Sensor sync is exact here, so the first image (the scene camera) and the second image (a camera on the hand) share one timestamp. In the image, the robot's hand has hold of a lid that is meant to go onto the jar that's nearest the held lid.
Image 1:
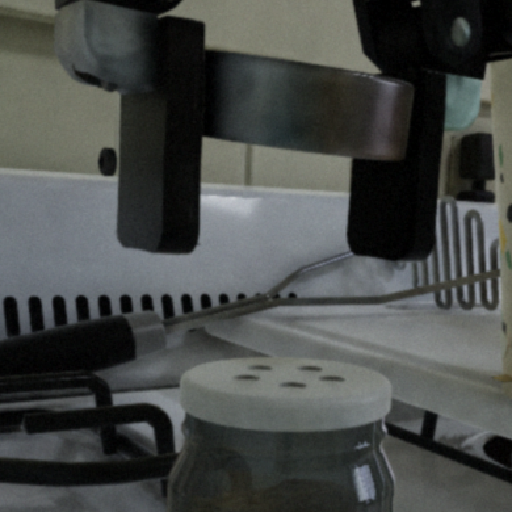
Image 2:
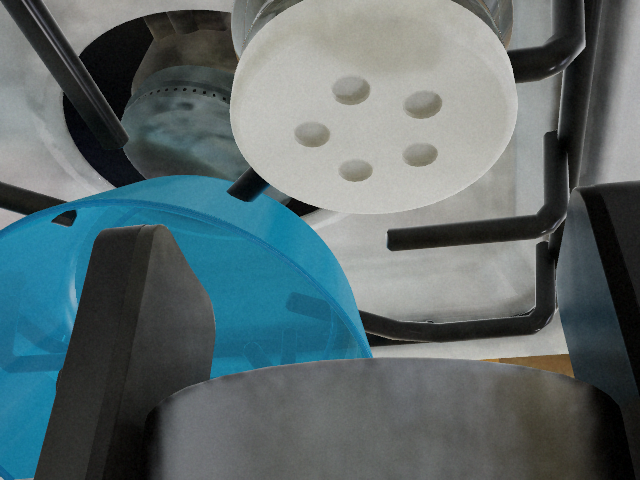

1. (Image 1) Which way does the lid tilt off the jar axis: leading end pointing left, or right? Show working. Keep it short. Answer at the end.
Leading end at [288, 144]
10 mm back along its center line: [294, 89]
If it were straight, that would be at [291, 89]
The difference has a component of 3.5 px right
At about 5.49 px/mm, that's 3.5 / 5.49 = 0.6 mm
Its tail end leans asin(0.6 / 10) = 3° that way, so its leading end points left
=> left

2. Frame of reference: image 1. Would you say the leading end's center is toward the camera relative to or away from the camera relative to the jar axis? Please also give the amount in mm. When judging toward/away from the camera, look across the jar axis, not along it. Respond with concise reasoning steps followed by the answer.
Image 1: leading end at [288, 144], jar at [288, 375]
Image 2: leading end at [377, 427], jar at [371, 133]
Let g be the gap along the axis, d the offset away from image 1's camera, and s the offset to the right in image 1
s ≈ -1.9 mm
In image 1 it looks 42.8 mm out along the axis: 0.98 g + 0.2 d = 42.8
In image 2 it looks 28.0 mm out along the axis: 0.72 g - 0.63 d + 0.27 s = 28.0
Solving: g = 42.9 mm, d = 3.8 mm
=> away, 3.8 mm

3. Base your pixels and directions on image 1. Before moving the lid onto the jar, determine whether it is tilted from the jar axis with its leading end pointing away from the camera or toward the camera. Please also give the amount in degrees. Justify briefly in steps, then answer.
Leading end at [288, 144]
10 mm back along its center line: [294, 89]
If it were straight, that would be at [291, 89]
The difference has a component of 0.6 px toward the camera
At about 0.65 px/mm, that's 0.6 / 0.65 = 0.9 mm
Its tail end leans asin(0.9 / 10) = 5° that way, so its leading end points away from the camera
=> away, 5°

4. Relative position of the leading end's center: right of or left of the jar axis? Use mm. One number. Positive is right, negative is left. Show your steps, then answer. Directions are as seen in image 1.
Leading end at [288, 144], jar at [288, 375]
Gap along the axis ≈ 42.9 mm
Pushed straight on, it lands at [278, 370]
Its miss has a component of 9.9 px left
Scale that way ≈ 5.3 px/mm
Offset = 9.9 / 5.3 = 1.9 mm
=> -1.9

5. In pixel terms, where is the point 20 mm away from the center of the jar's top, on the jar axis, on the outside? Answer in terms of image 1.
[293, 269]

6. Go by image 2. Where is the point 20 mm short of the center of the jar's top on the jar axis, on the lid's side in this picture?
[374, 254]

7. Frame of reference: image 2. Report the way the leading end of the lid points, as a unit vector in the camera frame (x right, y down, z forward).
[0.00, -0.88, 0.47]

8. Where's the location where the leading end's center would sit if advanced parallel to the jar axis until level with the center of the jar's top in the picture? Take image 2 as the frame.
[370, 109]
